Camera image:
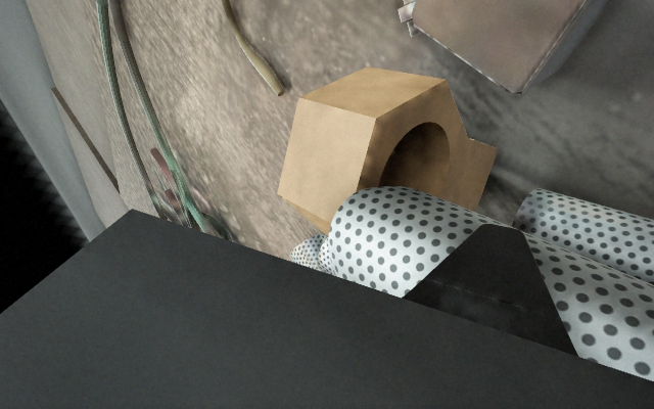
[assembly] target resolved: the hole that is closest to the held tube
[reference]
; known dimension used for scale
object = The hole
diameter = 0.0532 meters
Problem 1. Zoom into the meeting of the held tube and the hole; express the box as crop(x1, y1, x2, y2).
crop(120, 0, 480, 360)
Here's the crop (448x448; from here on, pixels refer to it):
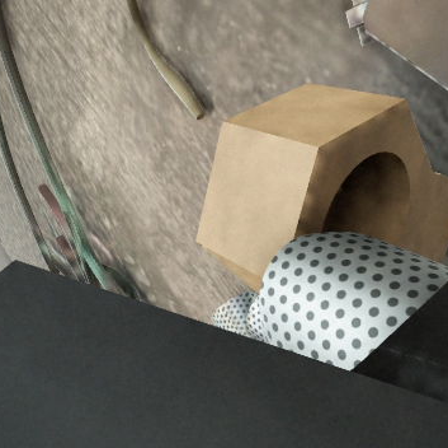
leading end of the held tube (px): (306, 293)
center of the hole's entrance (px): (368, 225)
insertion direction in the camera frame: [-0.67, -0.35, 0.65]
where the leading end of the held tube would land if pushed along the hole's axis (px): (299, 289)
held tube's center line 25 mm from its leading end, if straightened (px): (369, 327)
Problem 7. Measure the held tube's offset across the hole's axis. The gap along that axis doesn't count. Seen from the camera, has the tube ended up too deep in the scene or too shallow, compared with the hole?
Too shallow
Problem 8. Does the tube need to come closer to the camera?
No.
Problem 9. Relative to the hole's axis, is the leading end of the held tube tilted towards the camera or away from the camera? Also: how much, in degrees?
0°
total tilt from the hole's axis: 1°
